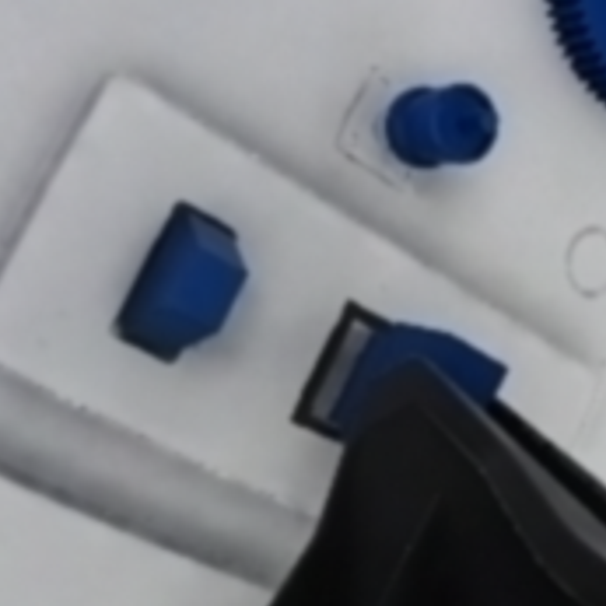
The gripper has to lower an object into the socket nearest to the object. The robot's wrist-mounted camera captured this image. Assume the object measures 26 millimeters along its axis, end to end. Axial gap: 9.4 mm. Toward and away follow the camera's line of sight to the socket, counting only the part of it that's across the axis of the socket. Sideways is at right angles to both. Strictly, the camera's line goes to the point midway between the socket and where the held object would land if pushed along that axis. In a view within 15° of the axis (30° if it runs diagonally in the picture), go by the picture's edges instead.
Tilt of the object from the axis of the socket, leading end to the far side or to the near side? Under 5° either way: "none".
none
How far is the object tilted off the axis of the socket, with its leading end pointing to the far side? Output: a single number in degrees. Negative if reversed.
2
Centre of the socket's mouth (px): [353, 377]
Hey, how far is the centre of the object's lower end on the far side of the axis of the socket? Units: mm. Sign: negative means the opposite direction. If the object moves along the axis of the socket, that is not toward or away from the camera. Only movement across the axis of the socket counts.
-2.2
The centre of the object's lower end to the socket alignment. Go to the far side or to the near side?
Far side
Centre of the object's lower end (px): [367, 386]
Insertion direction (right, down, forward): [-0.53, -0.03, 0.85]
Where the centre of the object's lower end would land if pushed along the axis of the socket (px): [341, 378]
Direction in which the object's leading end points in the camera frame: [-0.50, -0.03, 0.87]
